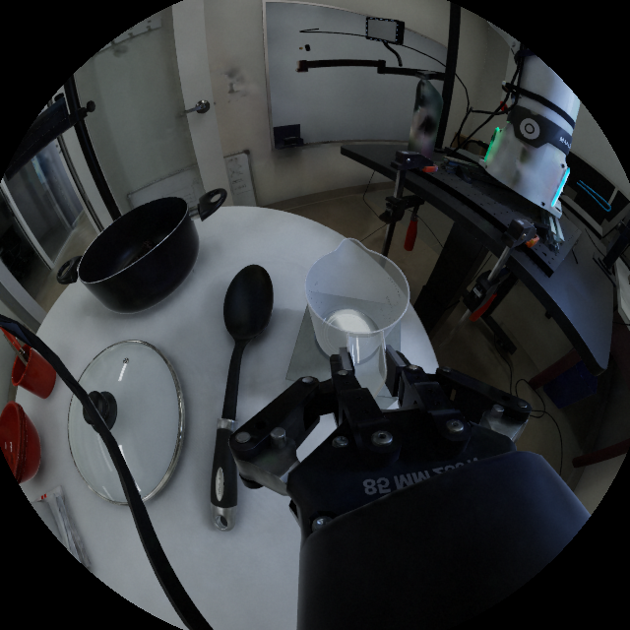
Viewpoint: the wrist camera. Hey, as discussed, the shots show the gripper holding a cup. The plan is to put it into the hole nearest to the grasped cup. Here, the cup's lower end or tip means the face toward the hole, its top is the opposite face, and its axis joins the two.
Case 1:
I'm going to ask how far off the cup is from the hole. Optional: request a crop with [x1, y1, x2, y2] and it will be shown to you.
[290, 250, 440, 400]
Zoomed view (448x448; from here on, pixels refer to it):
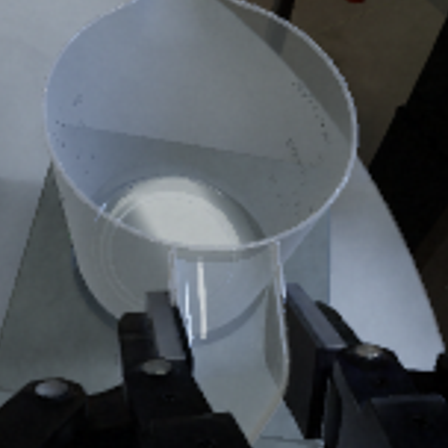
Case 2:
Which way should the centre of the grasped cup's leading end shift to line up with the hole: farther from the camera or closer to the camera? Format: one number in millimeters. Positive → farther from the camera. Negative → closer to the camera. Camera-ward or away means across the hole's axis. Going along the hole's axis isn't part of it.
4
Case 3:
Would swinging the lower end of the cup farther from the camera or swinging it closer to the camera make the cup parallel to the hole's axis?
Closer
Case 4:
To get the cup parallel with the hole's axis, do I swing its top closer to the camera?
No
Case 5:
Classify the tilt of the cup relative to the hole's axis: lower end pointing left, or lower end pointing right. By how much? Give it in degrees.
0°
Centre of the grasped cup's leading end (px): (172, 251)
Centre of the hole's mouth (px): (172, 255)
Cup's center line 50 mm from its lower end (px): (187, 177)
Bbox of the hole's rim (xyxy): [71, 175, 270, 348]
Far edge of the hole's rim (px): (188, 176)
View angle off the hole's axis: 31°
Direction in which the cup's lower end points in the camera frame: [0.03, 0.51, 0.86]
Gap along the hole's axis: 8 mm
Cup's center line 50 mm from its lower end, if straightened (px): (190, 165)
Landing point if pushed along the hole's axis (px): (169, 263)
